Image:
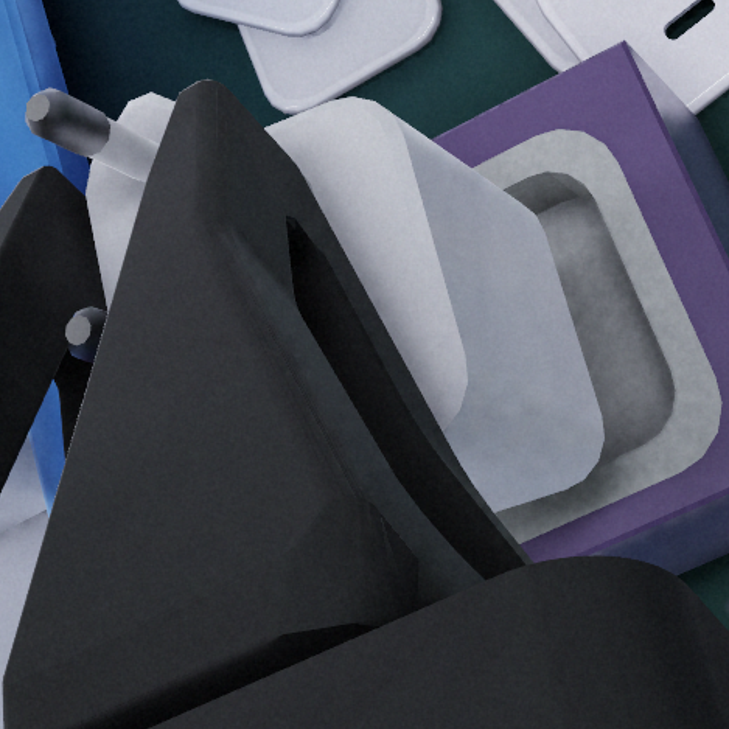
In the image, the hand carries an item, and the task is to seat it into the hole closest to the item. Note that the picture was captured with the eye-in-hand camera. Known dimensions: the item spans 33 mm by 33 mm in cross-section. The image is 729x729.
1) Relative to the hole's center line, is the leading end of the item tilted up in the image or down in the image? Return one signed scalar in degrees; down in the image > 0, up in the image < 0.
-1

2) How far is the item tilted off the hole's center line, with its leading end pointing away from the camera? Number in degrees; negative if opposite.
+1

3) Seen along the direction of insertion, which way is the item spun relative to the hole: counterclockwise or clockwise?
It's spun clockwise.
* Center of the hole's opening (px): [501, 345]
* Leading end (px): [438, 371]
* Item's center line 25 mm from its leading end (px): [349, 334]
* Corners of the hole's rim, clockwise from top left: [330, 276], [574, 153], [693, 422], [424, 544]
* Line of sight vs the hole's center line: 22°
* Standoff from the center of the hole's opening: 17 mm
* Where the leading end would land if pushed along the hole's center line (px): [490, 394]
